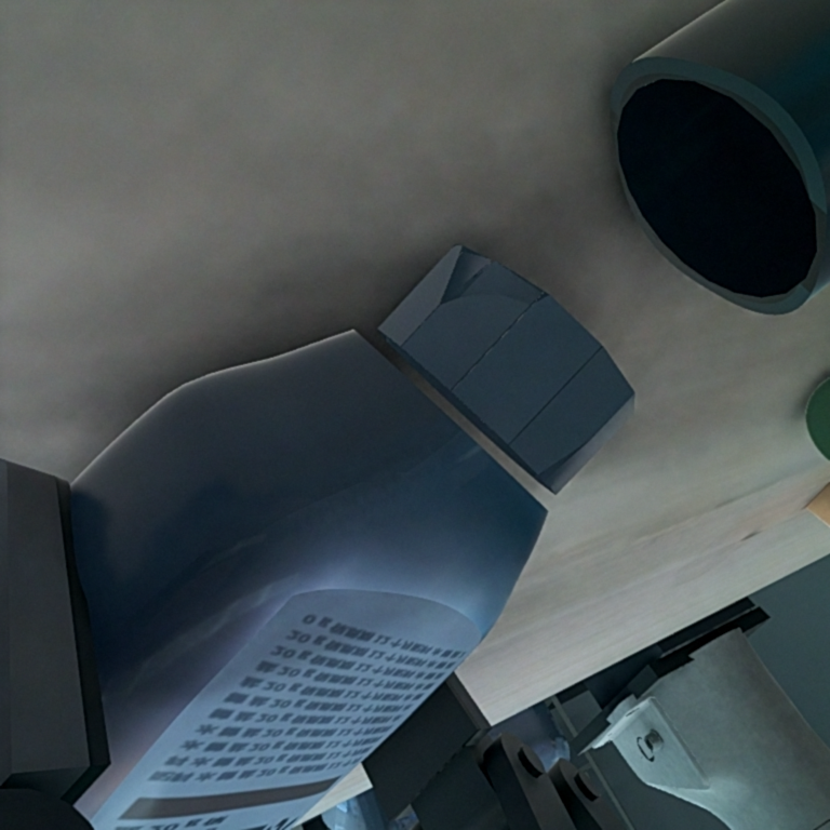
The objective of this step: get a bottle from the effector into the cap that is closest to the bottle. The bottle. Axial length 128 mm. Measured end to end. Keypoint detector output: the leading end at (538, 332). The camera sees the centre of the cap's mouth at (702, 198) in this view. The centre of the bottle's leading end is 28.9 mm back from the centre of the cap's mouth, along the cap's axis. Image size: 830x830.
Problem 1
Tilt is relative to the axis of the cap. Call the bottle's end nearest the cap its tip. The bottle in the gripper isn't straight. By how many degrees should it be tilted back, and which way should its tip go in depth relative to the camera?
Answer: 4°, tip toward the camera

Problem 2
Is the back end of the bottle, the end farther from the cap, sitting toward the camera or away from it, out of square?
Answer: Toward the camera

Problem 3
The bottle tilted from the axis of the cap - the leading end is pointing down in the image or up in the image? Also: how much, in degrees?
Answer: up, 9°
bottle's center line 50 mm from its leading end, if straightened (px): (283, 533)
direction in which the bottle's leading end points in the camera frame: [0.68, -0.73, -0.03]
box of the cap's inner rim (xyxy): [618, 78, 815, 296]
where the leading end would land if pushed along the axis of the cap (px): (703, 202)
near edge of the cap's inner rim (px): (778, 138)
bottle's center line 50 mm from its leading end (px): (309, 576)
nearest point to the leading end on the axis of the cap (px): (536, 329)
